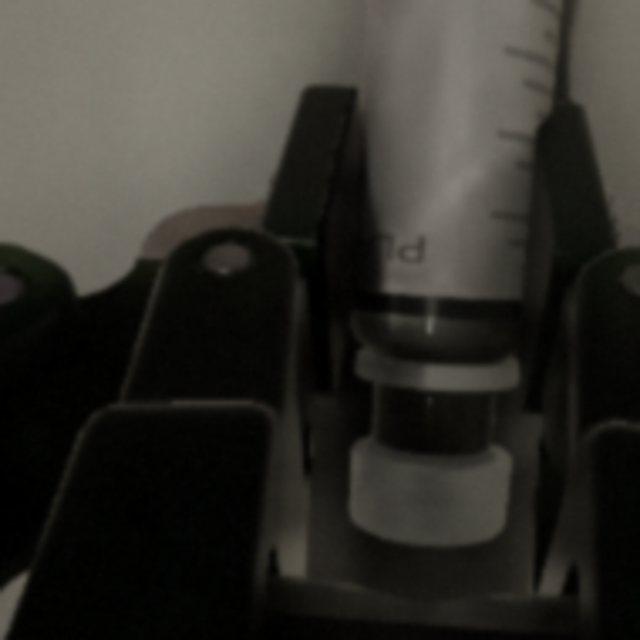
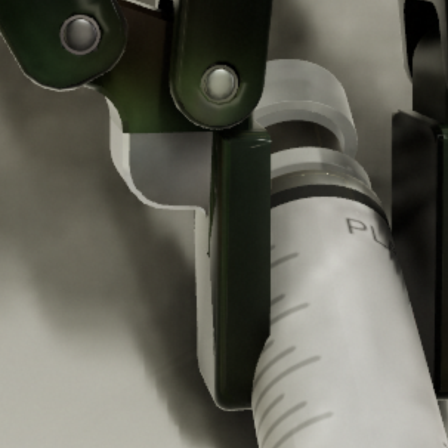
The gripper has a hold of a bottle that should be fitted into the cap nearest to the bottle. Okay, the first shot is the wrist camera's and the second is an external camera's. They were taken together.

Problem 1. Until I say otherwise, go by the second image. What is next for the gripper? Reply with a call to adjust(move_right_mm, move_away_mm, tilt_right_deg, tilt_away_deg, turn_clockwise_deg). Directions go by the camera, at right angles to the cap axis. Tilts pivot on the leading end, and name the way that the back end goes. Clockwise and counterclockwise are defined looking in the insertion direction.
adjust(-0.1, -0.1, 0, 0, 0)
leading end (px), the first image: (431,442)
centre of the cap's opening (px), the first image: (431,450)
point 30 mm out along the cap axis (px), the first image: (448,229)
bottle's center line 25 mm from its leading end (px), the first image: (445,258)
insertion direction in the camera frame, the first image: [-0.07, 0.98, 0.16]
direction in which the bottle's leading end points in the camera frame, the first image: [-0.06, 0.98, 0.17]
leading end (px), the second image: (288,158)
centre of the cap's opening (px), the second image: (286,152)
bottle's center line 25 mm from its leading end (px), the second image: (315,279)
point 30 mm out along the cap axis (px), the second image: (318,300)
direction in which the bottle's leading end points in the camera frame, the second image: [-0.09, -0.72, 0.69]
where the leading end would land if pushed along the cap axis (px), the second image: (287,152)
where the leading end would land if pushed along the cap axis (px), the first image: (430,450)
